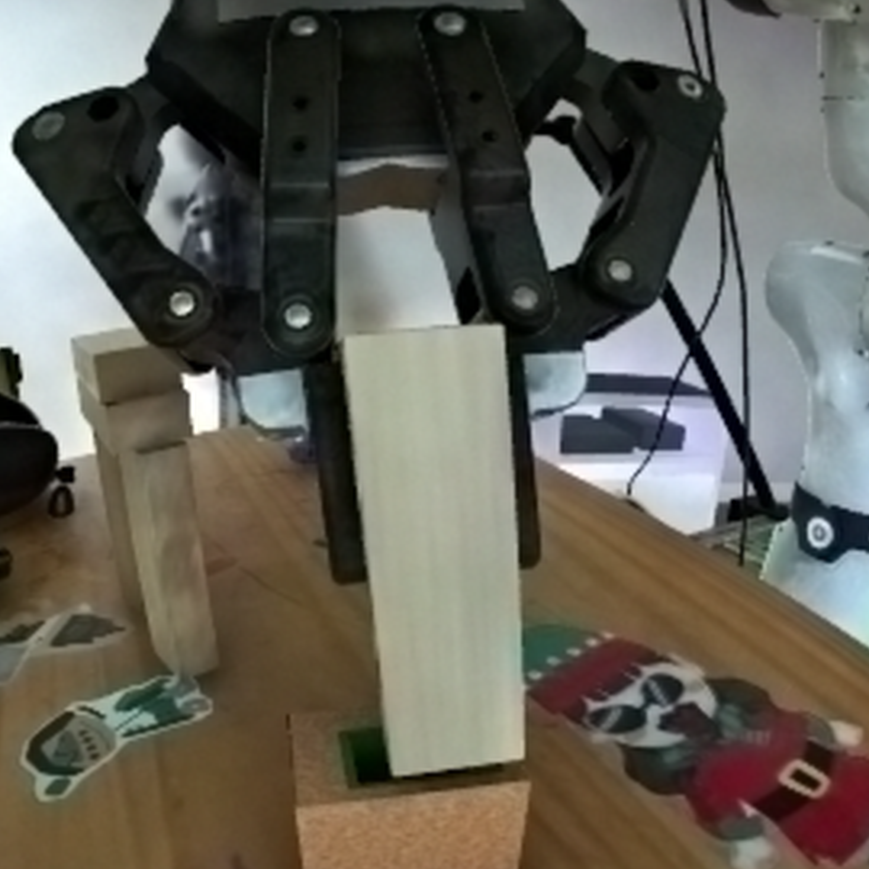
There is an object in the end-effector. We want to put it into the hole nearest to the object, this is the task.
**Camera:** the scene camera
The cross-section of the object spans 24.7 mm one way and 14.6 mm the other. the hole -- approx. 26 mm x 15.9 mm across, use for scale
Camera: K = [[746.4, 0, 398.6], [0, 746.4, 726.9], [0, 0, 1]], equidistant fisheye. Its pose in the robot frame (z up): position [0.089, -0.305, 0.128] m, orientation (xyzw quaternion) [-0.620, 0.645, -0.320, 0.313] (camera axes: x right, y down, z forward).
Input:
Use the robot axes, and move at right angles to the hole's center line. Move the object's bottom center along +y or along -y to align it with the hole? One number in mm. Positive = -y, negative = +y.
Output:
-6
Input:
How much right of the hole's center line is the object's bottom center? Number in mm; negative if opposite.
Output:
7
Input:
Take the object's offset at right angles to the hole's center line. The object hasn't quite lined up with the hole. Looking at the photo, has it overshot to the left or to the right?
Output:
It has overshot to the right.
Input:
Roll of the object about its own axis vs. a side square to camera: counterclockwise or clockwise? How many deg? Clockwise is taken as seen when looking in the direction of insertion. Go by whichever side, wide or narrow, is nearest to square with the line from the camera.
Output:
8 degrees counterclockwise
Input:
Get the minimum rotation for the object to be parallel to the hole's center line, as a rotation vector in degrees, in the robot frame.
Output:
[5, -10, 0]
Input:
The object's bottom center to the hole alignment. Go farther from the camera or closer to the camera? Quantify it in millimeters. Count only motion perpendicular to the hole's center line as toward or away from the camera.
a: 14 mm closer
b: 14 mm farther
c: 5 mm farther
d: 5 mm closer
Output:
c
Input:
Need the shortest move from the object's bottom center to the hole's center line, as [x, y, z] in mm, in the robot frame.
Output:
[5.2, 6.1, 0.0]
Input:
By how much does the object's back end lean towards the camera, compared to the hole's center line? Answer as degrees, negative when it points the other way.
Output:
-10
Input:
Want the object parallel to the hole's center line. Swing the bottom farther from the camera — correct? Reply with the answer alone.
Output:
Yes
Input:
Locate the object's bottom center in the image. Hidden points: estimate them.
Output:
(452, 750)
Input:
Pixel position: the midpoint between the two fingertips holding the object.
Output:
(433, 569)
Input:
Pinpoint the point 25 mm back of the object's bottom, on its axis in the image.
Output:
(443, 625)
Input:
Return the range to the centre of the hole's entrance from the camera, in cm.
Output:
14.7 cm
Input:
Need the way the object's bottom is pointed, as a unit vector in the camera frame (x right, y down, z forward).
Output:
[0.10, 0.89, 0.45]
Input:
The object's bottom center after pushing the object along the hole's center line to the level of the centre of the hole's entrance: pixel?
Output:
(451, 766)
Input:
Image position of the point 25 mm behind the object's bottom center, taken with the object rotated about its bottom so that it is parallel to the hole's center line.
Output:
(457, 635)
